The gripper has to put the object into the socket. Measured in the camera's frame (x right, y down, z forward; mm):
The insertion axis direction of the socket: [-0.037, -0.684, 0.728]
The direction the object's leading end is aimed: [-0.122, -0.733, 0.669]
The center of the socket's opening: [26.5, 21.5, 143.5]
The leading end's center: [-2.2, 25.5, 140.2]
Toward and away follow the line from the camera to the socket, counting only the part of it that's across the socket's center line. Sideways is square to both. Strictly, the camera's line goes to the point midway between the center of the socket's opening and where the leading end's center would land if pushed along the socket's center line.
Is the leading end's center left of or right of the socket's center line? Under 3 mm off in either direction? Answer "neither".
left
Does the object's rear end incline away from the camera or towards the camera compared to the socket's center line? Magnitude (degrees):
away, 5°
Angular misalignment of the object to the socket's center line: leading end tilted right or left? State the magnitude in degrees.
left, 4°
